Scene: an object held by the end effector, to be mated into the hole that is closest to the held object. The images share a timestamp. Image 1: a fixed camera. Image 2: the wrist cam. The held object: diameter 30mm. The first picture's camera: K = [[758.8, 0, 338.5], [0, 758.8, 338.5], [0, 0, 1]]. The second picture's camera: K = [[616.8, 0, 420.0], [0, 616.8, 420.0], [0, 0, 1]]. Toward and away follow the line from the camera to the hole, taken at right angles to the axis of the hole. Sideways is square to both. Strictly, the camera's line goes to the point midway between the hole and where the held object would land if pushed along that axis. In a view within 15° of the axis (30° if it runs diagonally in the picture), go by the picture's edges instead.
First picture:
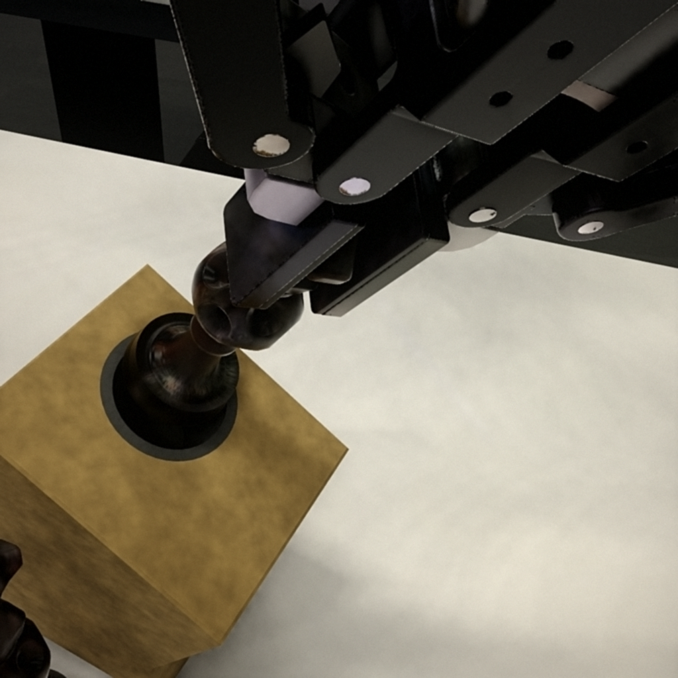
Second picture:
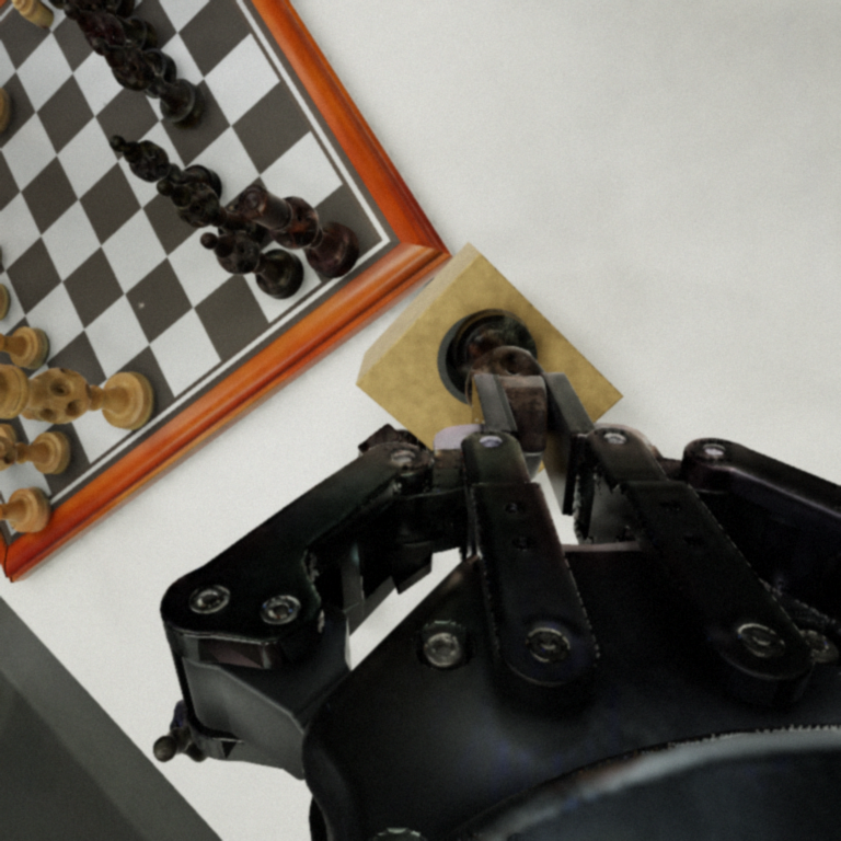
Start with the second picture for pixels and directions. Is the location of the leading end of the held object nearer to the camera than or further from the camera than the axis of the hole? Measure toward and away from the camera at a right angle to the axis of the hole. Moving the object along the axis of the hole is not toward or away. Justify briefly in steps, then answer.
The second picture: leading end at [491, 348], hole at [487, 360]
The first picture: leading end at [176, 374], hole at [172, 392]
Let g be the gap along the axis, d the offset away from the second picture's camera, and s the offset to the right in the second picture
s ≈ 3.6 mm
In the second picture it looks -3.6 mm out along the axis: 0.28 g + 0.96 d - 0.03 s = -3.6
In the first picture it looks 4.4 mm out along the axis: 0.51 g - 0.31 d + 0.8 s = 4.4
Solving: g = 0.7 mm, d = -3.8 mm
Final answer: nearer
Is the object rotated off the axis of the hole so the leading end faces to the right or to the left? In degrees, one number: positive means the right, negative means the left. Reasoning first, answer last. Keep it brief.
Leading end at [491, 348]
50 mm back along its center line: [513, 389]
If it were straight, that would be at [512, 388]
The difference has a component of 1.1 px to the right
At about 3.4 px/mm, that's 1.1 / 3.4 = 0.3 mm
Its rear end leans asin(0.3 / 50) = 0° that way
Final answer: 0
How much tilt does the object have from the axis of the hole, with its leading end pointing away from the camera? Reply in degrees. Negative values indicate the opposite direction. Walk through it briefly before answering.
If it were straight, the object would be seen about 16° from end-on
It's seen about 16° from end-on
Its rear end leans 16 - 16 = 0°
Final answer: 0
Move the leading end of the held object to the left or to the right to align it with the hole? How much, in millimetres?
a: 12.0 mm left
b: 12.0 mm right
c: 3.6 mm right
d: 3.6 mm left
d
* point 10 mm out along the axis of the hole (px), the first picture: [185, 377]
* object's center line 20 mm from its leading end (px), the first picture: [206, 342]
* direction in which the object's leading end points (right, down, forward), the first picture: [-0.52, 0.43, 0.73]
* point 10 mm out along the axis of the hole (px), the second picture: [490, 367]
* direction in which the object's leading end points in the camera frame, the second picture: [-0.02, -0.35, 0.94]
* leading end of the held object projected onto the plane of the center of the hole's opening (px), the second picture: [491, 347]
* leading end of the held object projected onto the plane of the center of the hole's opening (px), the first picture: [176, 375]
